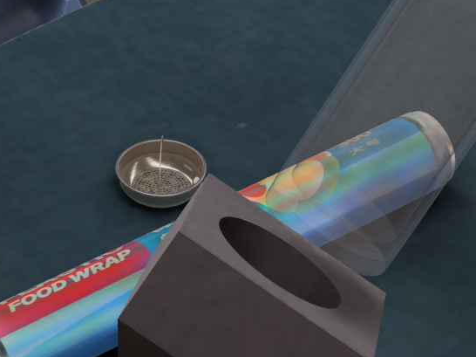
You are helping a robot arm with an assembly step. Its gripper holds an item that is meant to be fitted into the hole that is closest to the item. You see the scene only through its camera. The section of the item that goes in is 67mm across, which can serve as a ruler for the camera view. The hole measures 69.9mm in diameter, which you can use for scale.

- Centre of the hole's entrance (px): (280, 262)
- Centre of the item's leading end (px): (324, 232)
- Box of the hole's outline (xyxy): [219, 217, 341, 308]
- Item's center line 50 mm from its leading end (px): (382, 147)
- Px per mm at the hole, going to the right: 2.1
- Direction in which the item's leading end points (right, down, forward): [-0.50, 0.79, 0.34]
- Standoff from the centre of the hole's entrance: 25.9 mm

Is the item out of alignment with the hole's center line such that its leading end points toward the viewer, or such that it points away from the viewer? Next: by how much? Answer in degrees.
Away, 4 degrees

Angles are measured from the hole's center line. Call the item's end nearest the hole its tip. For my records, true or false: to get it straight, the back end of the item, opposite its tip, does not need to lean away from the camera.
False

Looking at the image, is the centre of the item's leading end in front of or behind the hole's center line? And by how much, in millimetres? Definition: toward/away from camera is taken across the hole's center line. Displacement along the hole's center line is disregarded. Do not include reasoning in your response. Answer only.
In front, 5.4 mm

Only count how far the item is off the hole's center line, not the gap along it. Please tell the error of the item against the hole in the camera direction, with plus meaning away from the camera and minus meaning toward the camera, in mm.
-5.4 mm
